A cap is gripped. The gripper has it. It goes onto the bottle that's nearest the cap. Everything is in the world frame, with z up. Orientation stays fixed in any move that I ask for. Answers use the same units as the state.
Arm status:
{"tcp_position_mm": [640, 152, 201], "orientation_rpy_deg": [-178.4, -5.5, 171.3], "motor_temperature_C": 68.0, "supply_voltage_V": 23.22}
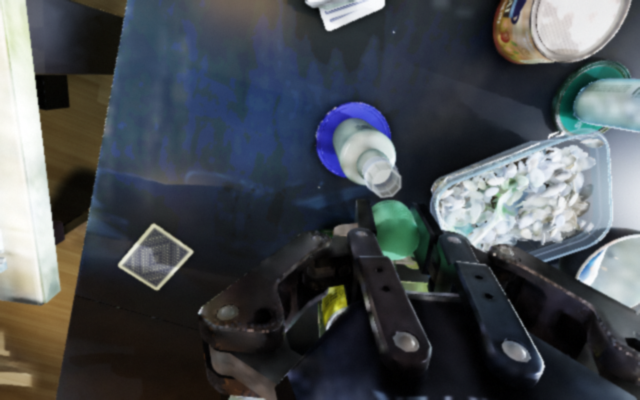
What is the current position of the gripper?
[640, 152, 201]
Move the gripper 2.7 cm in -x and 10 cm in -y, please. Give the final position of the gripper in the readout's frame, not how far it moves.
[613, 52, 201]
